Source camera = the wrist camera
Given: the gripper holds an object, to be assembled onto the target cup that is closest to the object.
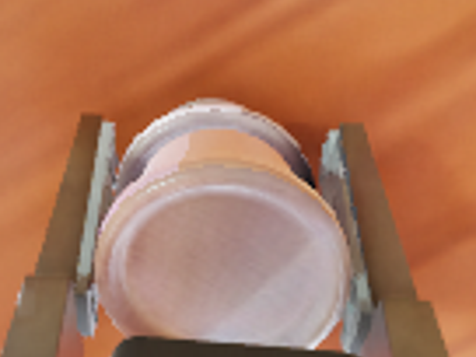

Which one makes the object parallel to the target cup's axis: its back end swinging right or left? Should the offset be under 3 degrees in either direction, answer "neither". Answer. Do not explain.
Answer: neither
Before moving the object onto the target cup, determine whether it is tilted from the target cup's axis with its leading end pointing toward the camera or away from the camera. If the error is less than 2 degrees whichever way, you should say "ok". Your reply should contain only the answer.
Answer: toward
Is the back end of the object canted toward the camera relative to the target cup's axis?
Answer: no
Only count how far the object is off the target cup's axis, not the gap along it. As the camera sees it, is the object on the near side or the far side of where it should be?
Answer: the near side
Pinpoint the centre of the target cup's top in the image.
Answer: [214, 207]
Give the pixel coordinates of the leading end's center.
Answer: [216, 195]
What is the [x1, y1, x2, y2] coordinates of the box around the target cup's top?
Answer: [113, 112, 318, 296]
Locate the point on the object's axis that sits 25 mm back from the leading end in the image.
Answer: [220, 278]
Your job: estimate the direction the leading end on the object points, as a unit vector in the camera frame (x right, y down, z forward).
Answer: [0.12, -0.37, 0.92]
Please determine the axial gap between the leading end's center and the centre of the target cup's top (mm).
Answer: 4 mm
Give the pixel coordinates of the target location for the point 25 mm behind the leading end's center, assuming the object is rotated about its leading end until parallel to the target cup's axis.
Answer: [221, 265]
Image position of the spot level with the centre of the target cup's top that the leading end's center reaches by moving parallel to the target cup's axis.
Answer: [216, 187]
